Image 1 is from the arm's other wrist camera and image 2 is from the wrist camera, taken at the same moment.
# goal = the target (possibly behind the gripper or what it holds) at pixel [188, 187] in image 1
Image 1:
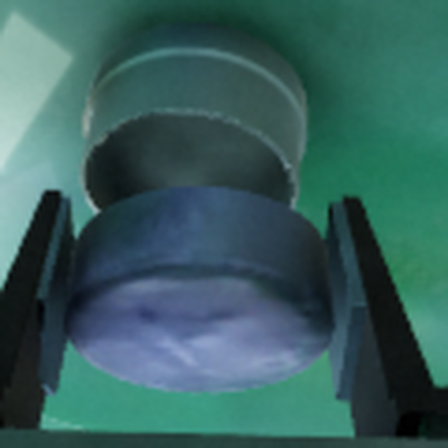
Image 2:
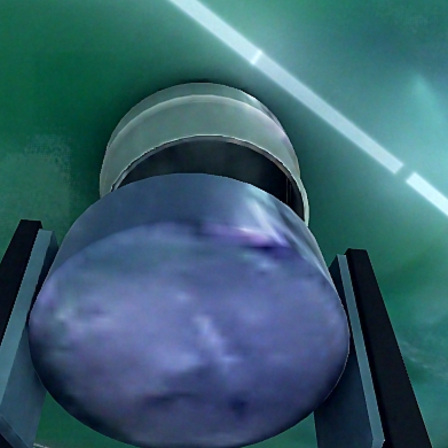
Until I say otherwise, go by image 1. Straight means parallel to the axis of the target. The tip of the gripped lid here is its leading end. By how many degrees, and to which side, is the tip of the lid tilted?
4° to the left
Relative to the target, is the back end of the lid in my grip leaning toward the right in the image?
Yes
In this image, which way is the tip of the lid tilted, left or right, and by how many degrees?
Left, 4 degrees
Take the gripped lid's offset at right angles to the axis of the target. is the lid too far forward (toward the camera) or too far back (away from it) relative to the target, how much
too far forward, 1 mm
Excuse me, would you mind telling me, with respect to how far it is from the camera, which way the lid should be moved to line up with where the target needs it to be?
Farther from the camera
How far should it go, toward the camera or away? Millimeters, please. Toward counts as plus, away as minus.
-1 mm
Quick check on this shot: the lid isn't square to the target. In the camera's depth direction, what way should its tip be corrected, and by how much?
Away from the camera, 3°
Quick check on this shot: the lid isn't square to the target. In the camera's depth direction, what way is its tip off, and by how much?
Toward the camera, 3°
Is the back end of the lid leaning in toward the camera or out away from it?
away
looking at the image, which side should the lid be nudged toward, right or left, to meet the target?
left
